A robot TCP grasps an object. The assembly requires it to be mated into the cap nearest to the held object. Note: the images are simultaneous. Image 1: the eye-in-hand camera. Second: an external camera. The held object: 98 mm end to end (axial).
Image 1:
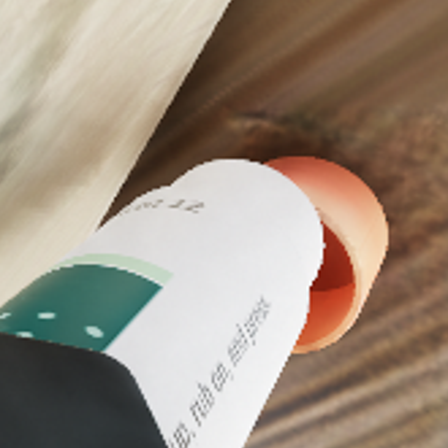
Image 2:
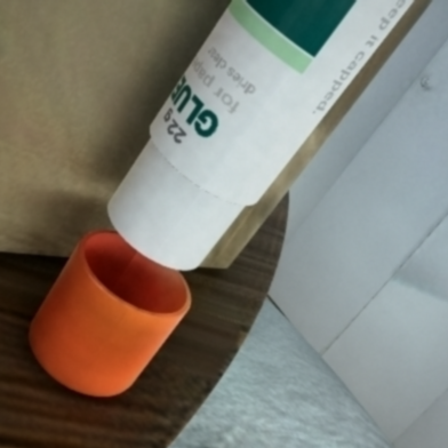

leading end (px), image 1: (237, 235)
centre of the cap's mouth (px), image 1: (269, 273)
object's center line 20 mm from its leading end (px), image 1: (198, 282)
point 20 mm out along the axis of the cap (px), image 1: (230, 323)
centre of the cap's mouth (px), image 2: (137, 271)
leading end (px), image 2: (156, 231)
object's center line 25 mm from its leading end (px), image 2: (221, 140)
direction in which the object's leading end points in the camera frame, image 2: [-0.56, 0.72, 0.42]
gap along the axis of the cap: 6 mm
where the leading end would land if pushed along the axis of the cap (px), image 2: (142, 252)
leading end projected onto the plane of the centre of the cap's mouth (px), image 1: (249, 223)
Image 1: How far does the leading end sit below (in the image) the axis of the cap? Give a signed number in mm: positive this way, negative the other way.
-7
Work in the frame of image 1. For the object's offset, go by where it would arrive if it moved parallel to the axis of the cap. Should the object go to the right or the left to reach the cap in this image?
The right
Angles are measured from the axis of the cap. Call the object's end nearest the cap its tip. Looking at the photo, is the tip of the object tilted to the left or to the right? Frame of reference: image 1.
To the left.
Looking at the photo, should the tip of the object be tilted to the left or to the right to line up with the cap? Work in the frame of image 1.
To the right.
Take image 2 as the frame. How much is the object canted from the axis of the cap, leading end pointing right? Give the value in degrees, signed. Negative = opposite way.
-2
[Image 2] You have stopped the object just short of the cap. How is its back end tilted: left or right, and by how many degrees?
Right, 2°
